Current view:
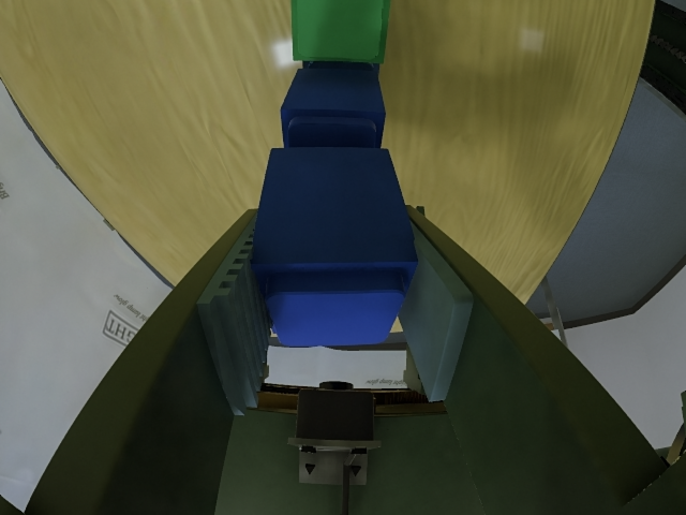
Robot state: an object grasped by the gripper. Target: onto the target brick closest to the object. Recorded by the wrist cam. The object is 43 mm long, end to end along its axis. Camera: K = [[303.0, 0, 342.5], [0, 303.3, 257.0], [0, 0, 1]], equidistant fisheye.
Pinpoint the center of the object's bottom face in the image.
(328, 191)
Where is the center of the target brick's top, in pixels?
(330, 160)
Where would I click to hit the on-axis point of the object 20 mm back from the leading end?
(330, 241)
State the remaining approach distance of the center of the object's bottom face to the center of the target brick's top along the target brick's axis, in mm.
10.6 mm
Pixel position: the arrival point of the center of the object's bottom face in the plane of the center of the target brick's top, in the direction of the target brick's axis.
(330, 169)
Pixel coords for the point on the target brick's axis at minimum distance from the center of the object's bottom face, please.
(329, 181)
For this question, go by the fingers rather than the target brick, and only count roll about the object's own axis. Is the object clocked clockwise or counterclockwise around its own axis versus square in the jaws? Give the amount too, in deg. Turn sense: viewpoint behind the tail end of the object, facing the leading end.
1 degree clockwise
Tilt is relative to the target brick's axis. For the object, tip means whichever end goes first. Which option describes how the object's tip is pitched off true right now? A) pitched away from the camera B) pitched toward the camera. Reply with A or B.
A
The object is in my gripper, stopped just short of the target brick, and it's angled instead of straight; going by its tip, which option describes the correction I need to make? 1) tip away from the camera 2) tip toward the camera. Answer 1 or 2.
2
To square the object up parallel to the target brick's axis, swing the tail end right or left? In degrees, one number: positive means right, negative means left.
-4
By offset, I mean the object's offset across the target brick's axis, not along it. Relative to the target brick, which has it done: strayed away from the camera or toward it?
away
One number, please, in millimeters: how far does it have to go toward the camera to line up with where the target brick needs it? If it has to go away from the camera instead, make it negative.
+4.0 mm
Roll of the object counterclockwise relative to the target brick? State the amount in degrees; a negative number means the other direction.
-1
